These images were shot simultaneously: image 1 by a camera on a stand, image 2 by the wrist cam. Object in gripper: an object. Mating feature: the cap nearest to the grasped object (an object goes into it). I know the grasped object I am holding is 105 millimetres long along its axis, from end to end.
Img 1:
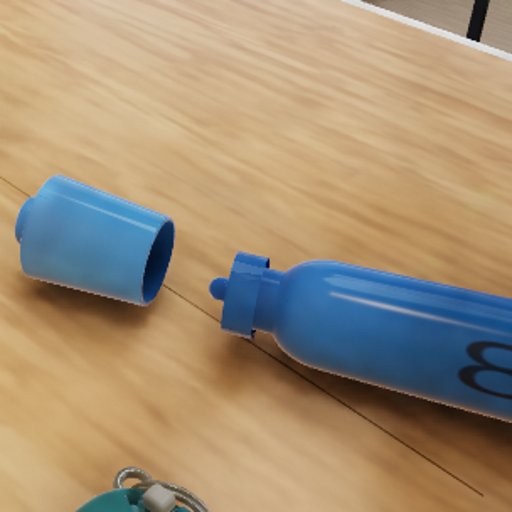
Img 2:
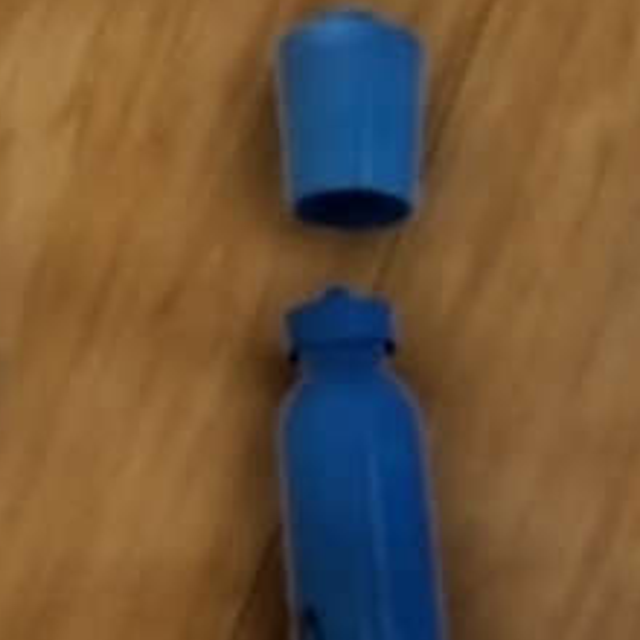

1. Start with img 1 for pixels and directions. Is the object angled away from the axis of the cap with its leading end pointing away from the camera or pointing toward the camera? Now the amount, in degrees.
4° toward

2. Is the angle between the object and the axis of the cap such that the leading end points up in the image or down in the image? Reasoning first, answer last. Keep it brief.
Leading end at (209, 285)
30 mm back along its center line: (404, 333)
If it were straight, that would be at (400, 347)
The difference has a component of 14.4 px up in the image
At about 6.73 px/mm, that's 14.4 / 6.73 = 2.1 mm
Its back end leans asin(2.1 / 30) = 4° that way, so its leading end points down in the image
So: Down

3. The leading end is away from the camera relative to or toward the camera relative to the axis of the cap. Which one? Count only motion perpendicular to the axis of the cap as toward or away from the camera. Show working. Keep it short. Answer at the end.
Img 1: leading end at (209, 285), cap at (158, 261)
Img 2: leading end at (335, 285), cap at (352, 209)
Let g be the gap along the axis, d the offset away from img 1's camera, and s the offset downward in img 1
s ≈ 1.3 mm
In img 1 it looks 8.8 mm out along the axis: 0.97 g + 0.26 d = 8.8
In img 2 it looks -2.1 mm across the axis (right is positive): 0.75 d - 0.67 s = -2.1
Solving: g = 9.5 mm, d = -1.6 mm
So: Toward

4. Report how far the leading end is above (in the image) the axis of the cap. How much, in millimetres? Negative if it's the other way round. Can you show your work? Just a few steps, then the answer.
Leading end at (209, 285), cap at (158, 261)
Gap along the axis ≈ 9.5 mm
Pushed straight in, it lands at (153, 268)
Its miss has a component of 7.8 px down in the image
Scale that way ≈ 6.12 px/mm
Offset = 7.8 / 6.12 = 1.3 mm
So: -1.3

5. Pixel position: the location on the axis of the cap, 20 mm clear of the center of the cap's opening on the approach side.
(276, 299)

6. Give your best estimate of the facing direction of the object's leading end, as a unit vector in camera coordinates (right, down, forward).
[-0.93, -0.18, 0.31]

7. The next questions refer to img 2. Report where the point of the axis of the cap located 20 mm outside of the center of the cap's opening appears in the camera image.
(353, 371)

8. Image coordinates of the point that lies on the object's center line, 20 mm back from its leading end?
(352, 450)

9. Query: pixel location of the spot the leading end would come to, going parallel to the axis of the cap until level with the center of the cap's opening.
(334, 209)
